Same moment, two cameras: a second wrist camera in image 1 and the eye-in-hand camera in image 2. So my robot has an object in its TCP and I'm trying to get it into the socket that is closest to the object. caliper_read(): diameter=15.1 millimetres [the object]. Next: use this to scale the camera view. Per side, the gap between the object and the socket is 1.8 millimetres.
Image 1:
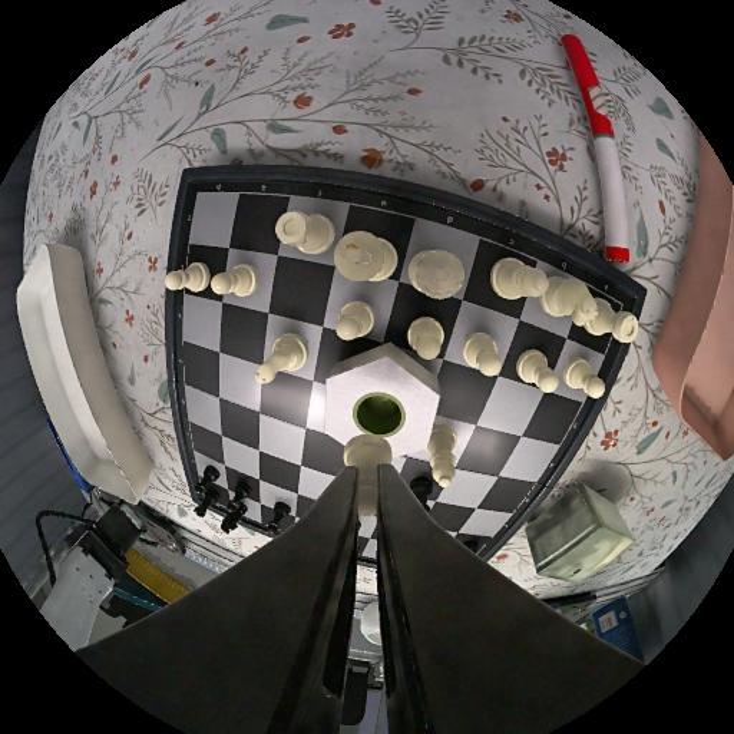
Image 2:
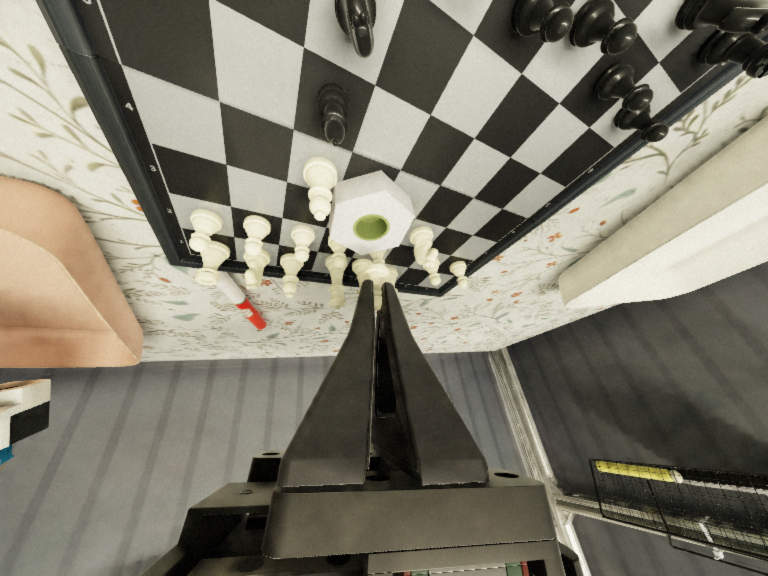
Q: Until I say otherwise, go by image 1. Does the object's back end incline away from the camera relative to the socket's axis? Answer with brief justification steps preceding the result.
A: If it were straight, the object would be seen about 39° from end-on
It's seen about 45° from end-on
Its back end leans 45 - 39 = 6° away from the camera, so its leading end points toward the camera
Final answer: yes

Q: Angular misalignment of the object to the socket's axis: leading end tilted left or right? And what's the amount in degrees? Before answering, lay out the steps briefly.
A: Leading end at [367, 451]
20 mm back along its center line: [367, 502]
If it were straight, that would be at [356, 496]
The difference has a component of 11.6 px right
At about 3.8 px/mm, that's 11.6 / 3.8 = 3.1 mm
Its back end leans asin(3.1 / 20) = 9° that way, so its leading end points left
Final answer: left, 9°

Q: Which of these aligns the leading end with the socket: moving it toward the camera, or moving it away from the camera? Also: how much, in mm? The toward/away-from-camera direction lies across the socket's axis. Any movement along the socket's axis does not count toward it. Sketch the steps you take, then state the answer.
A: Image 1: leading end at [367, 451], socket at [378, 416]
Image 2: leading end at [376, 272], socket at [371, 228]
Let g be the gap along the axis, d the offset away from image 1's camera, and s the offset to the right in image 1
s ≈ -1.0 mm
In image 1 it looks 11.7 mm out along the axis: 0.52 g + 0.85 d + 0.01 s = 11.7
In image 2 it looks 23.8 mm out along the axis: 0.72 g - 0.63 d - 0.29 s = 23.8
Solving: g = 29.1 mm, d = -4.0 mm
Final answer: away, 4.0 mm

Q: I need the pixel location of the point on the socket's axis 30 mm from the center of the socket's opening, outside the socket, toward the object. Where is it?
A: [368, 463]

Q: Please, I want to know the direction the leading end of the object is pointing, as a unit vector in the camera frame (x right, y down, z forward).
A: [0.01, -0.46, 0.89]

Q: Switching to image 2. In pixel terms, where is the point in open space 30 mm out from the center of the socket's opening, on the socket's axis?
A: [377, 269]

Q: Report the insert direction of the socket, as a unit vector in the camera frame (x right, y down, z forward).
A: [-0.13, -0.87, 0.48]

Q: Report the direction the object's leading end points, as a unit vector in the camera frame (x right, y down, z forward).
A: [-0.01, -0.80, 0.60]

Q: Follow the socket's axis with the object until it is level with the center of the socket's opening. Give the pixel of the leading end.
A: [370, 233]

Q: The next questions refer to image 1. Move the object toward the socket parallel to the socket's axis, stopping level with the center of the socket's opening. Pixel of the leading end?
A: [378, 407]

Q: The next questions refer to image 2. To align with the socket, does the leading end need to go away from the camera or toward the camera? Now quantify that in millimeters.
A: toward, 4.1 mm
